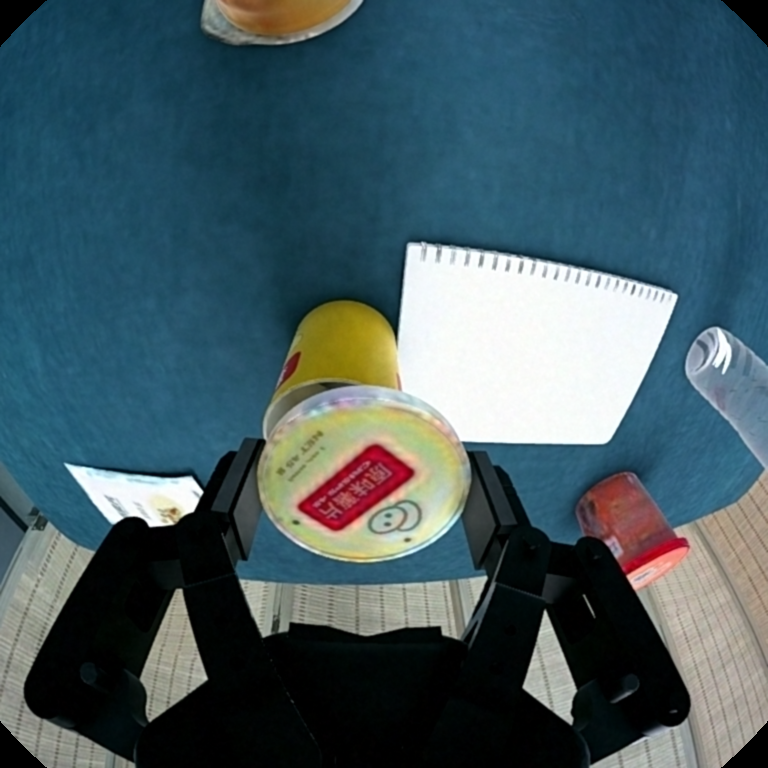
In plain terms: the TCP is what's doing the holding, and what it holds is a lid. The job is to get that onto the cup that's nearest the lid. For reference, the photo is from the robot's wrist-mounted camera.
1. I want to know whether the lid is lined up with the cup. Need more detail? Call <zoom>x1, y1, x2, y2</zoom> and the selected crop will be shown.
<zoom>180, 200, 530, 550</zoom>
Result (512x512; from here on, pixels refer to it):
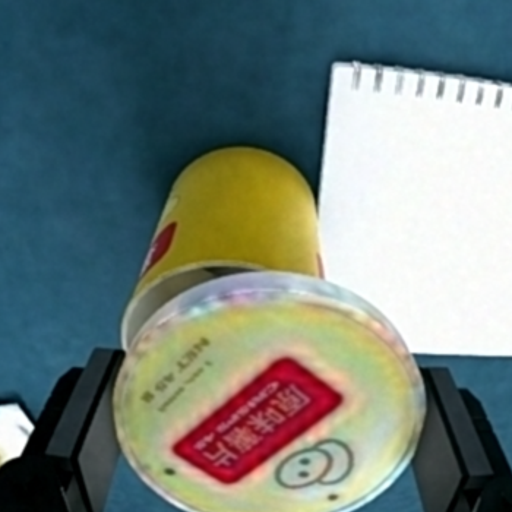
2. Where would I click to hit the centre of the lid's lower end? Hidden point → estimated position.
(269, 408)
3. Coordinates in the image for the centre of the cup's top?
(228, 351)
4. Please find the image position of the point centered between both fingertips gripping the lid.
(270, 389)
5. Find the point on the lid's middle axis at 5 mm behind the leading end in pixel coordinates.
(269, 422)
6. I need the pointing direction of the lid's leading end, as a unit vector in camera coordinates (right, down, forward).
[-0.06, -0.40, 0.92]
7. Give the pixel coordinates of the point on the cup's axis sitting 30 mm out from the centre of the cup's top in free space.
(221, 429)
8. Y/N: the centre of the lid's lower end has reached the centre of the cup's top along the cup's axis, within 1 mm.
No
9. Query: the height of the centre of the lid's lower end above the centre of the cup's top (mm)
35.8 mm
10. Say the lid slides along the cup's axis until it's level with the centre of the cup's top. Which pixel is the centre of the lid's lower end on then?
(269, 311)
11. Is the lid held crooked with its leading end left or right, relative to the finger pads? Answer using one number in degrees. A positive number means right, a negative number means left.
-1
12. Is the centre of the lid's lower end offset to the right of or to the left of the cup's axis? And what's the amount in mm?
Right, 11.7 mm
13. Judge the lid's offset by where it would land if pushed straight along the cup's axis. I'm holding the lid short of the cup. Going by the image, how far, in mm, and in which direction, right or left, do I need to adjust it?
11.7 mm, left
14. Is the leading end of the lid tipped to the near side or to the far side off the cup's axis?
Far side
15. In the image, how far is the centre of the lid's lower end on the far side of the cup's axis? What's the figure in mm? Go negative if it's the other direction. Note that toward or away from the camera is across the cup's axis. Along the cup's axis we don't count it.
-16.9
